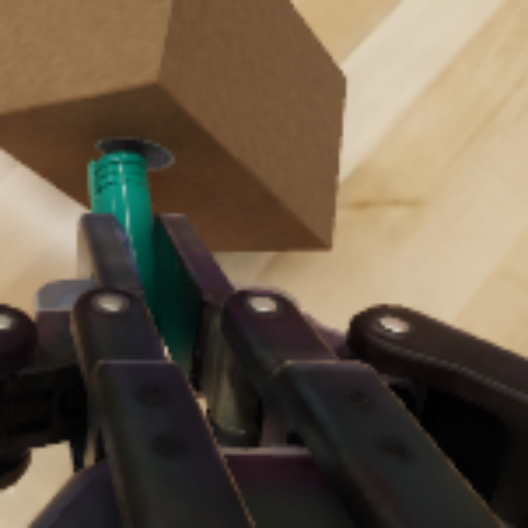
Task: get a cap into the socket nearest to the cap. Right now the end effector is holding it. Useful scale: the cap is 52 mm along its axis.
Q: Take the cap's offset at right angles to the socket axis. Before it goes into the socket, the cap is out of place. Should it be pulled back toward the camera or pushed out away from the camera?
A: Pushed out
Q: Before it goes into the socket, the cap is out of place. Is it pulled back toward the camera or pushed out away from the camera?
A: Pulled back
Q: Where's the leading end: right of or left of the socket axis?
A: left
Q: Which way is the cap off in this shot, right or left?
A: It's off to the left.
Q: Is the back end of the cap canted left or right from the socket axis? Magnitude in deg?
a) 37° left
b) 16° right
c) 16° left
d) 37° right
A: b
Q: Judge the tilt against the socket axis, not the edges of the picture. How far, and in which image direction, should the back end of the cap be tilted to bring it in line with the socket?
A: 16° to the left
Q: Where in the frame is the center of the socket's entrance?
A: (133, 153)
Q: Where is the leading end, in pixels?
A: (116, 162)
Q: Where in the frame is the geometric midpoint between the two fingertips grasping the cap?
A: (128, 252)
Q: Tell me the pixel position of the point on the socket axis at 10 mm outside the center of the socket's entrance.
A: (126, 191)
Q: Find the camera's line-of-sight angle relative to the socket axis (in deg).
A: 65°
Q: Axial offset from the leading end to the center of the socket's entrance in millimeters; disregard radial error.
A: 4.6 mm
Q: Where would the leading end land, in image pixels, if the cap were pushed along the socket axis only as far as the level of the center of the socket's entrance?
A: (119, 145)
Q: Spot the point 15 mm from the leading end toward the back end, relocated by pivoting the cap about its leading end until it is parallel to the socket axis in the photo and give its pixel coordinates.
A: (104, 221)
